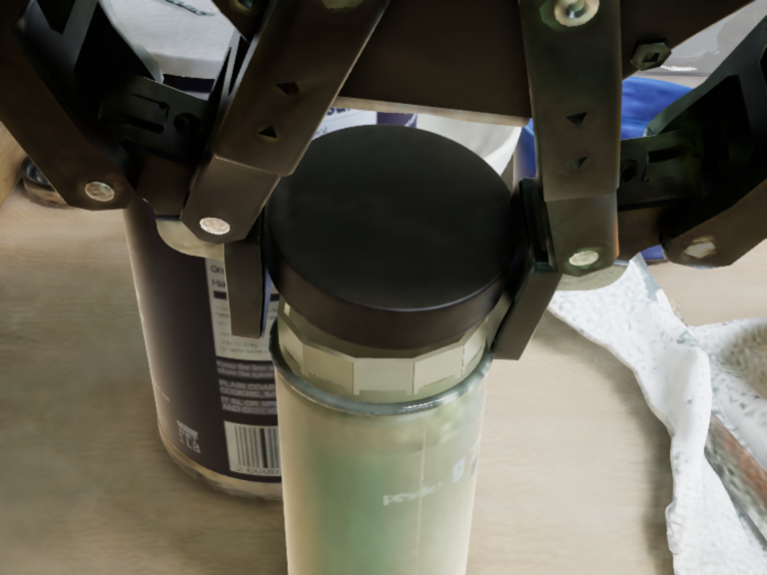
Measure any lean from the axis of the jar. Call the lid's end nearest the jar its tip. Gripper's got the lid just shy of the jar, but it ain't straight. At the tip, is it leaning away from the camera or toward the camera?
Away

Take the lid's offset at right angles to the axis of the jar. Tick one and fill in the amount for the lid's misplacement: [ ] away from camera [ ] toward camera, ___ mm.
Away from camera, 2.7 mm

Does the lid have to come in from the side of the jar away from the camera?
Yes

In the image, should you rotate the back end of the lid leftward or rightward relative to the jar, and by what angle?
Leftward, 5°

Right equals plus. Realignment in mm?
-1.0 mm
